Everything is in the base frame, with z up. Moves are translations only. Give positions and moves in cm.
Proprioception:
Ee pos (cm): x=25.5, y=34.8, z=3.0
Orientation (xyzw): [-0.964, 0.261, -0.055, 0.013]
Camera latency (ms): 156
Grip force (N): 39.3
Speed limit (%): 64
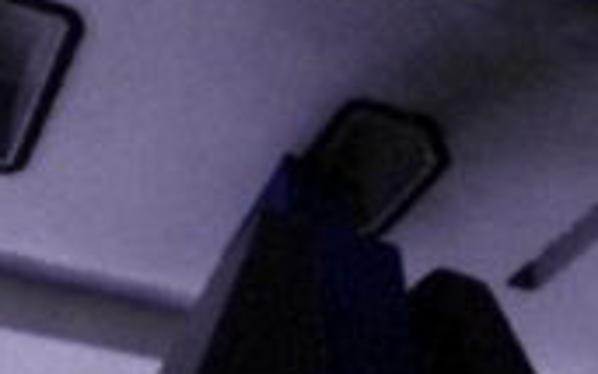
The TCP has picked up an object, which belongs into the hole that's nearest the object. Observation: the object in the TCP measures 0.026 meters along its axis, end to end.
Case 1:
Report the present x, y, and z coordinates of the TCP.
x=25.5, y=34.8, z=3.0
